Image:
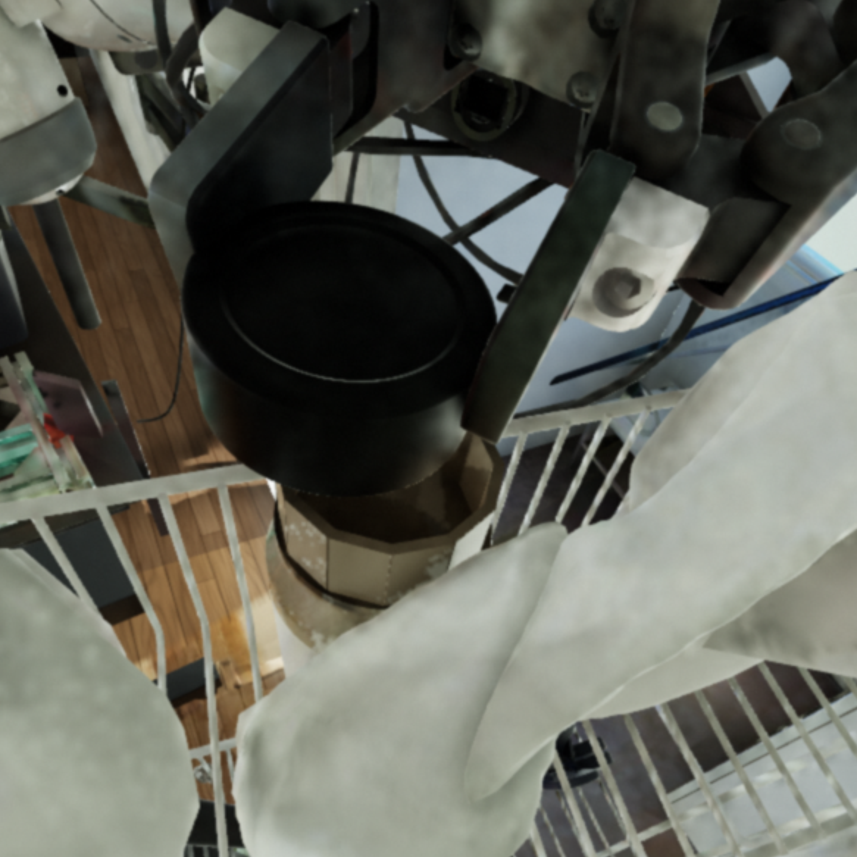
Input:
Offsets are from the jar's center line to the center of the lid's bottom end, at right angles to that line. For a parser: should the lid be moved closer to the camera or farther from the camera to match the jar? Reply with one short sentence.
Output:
It should be moved closer to the camera.
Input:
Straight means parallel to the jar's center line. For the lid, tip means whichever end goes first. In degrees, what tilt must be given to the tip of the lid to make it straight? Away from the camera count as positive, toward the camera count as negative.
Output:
-4°
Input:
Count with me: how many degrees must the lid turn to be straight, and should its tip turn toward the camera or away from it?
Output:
4 degrees, toward the camera.
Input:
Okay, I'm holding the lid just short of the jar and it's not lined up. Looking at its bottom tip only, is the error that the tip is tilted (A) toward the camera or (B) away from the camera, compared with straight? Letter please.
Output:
B
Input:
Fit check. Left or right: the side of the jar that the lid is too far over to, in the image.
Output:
Left
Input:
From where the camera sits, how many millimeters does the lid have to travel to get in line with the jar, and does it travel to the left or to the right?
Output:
9.5 mm, to the right
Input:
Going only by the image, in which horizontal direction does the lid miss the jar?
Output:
Leftward
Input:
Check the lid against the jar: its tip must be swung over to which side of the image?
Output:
Right
